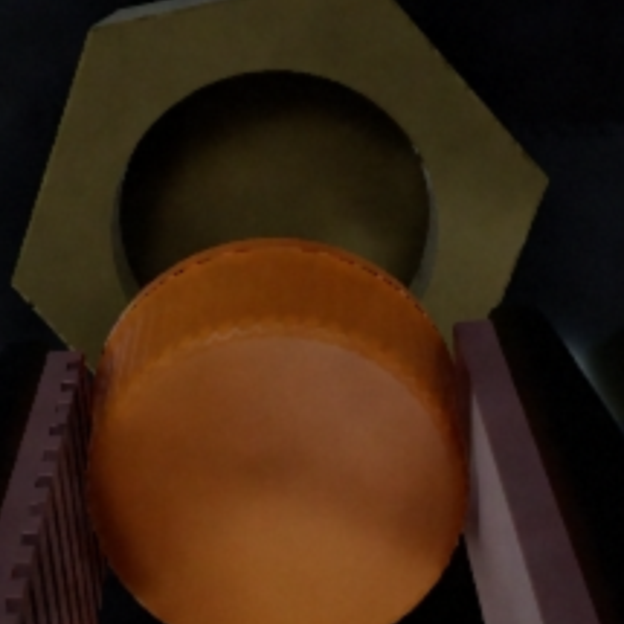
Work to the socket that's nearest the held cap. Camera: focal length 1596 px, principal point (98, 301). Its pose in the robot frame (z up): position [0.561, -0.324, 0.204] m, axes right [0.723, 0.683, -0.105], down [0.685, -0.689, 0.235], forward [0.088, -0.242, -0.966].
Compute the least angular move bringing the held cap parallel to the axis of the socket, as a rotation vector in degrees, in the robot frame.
[-4, -5, 0]
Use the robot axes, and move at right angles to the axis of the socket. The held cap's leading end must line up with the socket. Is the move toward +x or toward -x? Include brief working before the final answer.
Move to the right ≈ -0.3 mm, along [0.73, 0.69, 0.00]
Move toward the bottom of the picture ≈ -9.1 mm, along [0.69, -0.73, 0.00]
x: -0.3 × 0.73 + -9.1 × 0.69 = -6.5 mm
=> -x
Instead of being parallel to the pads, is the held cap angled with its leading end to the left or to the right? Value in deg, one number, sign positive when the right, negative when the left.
0
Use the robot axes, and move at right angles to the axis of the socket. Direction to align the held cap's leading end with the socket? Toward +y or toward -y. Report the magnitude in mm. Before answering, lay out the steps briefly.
Move to the right ≈ -0.3 mm, along [0.73, 0.69, 0.00]
Move toward the bottom of the picture ≈ -9.1 mm, along [0.69, -0.73, 0.00]
y: -0.3 × 0.69 + -9.1 × -0.73 = 6.4 mm
=> +y, 6.4 mm
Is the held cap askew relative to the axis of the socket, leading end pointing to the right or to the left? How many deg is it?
Left, 1°
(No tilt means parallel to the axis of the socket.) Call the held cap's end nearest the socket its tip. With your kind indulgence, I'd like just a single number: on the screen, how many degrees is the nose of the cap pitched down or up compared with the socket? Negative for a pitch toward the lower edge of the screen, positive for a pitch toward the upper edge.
+6°
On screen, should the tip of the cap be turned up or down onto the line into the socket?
down
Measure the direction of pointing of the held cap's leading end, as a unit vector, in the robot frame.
[-0.08, 0.07, -0.99]
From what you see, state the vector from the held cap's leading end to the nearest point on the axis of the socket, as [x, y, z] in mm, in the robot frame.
[-6.4, 6.4, 0.0]
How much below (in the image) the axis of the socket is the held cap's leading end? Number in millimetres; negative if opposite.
9.1
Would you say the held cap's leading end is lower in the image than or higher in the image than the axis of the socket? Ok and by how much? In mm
Lower, 9.1 mm
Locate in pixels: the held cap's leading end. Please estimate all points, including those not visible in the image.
(273, 410)
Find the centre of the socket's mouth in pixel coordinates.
(272, 234)
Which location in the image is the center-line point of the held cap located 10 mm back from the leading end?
(274, 459)
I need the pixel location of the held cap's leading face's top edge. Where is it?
(279, 237)
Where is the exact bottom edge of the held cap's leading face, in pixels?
(269, 571)
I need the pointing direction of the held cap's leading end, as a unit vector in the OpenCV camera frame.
[0.10, -0.34, 0.94]
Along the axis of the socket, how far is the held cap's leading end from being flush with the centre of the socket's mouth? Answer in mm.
Hard to tell from nearly end-on: roughly 29 to 48 mm. A side view would help.
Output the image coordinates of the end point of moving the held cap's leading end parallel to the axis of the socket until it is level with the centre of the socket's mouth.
(273, 315)
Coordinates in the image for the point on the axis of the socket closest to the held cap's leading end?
(273, 311)
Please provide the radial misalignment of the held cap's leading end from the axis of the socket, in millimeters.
9.1 mm
